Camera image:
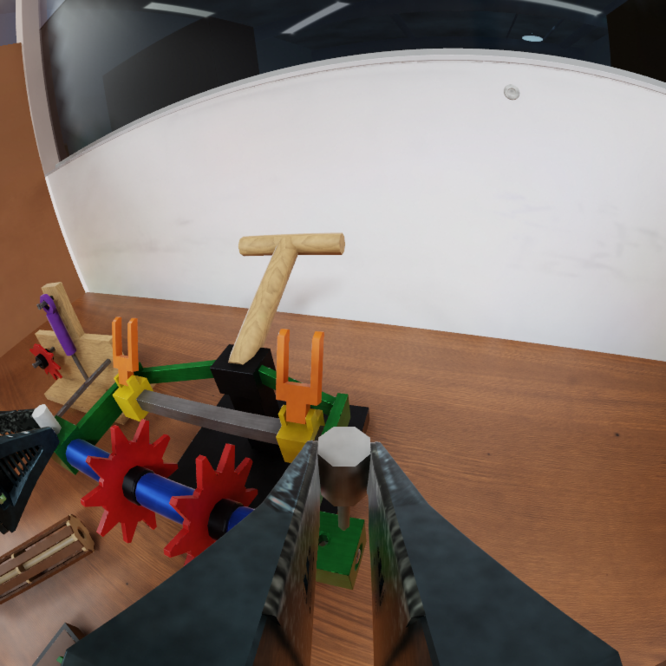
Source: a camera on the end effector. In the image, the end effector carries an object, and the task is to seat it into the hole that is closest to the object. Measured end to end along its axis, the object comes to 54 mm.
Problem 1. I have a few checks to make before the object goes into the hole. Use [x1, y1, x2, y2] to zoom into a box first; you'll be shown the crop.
[270, 470, 380, 580]
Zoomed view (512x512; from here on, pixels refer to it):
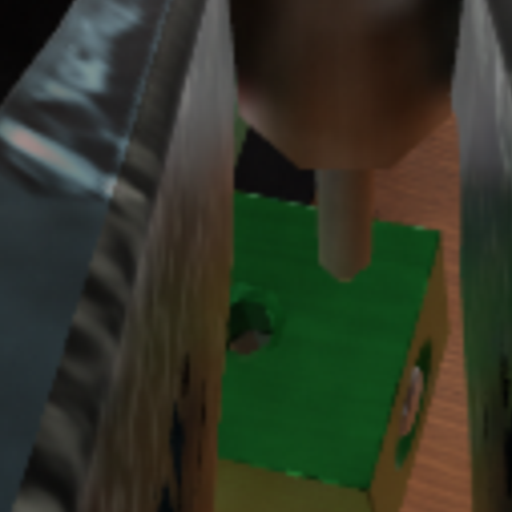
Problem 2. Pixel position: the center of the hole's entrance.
(242, 322)
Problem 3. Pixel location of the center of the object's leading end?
(344, 273)
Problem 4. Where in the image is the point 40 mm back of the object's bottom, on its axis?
(345, 18)
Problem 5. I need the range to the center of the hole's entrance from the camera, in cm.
16.0 cm
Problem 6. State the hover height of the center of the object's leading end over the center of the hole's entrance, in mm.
20 mm
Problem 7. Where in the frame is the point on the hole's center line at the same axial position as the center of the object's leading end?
(211, 239)
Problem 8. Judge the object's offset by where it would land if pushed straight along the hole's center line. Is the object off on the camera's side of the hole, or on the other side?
the camera's side
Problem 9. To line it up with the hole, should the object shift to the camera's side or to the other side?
the other side
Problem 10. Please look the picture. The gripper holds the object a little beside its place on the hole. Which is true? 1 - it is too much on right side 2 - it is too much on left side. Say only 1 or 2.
1
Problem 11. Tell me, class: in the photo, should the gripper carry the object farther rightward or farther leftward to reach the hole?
It should carry it farther leftward.
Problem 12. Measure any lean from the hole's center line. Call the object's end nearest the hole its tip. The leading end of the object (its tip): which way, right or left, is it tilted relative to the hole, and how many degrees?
Left, 5°
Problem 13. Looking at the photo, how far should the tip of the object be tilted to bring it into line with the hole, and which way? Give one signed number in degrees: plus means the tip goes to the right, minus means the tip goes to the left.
5°
